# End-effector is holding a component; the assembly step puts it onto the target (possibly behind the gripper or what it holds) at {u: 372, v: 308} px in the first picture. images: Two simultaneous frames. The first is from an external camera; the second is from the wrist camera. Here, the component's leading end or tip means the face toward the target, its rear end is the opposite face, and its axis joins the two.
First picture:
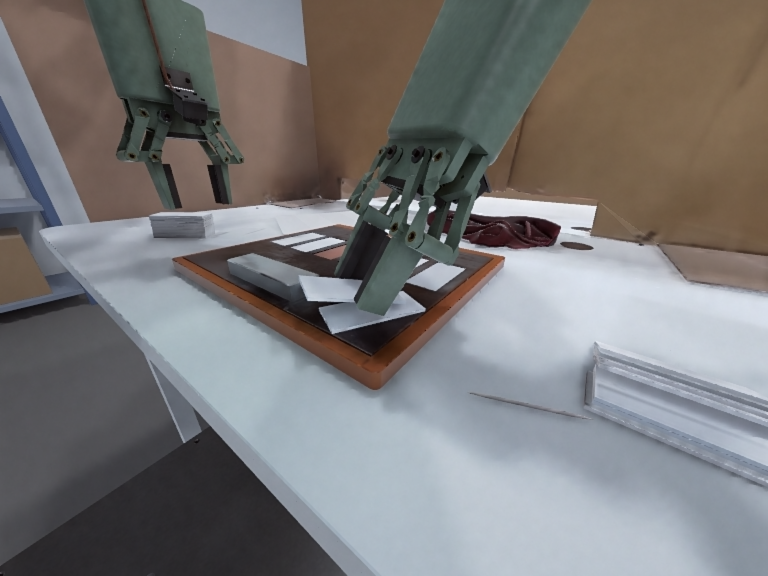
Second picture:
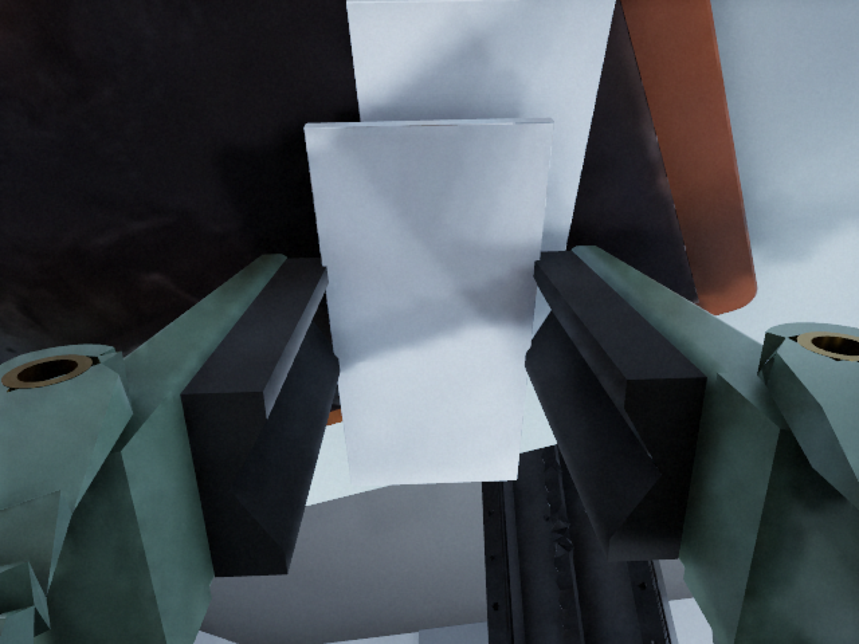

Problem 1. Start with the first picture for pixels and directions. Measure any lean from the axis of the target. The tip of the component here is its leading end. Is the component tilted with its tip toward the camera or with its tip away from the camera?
It's tilted 2° with its tip toward the camera.

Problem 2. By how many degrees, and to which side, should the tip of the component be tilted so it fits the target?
14° to the right

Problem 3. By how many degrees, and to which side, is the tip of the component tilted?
14° to the left

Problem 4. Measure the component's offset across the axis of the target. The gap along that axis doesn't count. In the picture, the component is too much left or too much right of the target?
Too much left

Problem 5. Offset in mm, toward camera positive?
-2 mm

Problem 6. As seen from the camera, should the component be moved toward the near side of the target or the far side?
near

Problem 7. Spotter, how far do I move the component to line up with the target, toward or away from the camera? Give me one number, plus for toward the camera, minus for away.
+2 mm
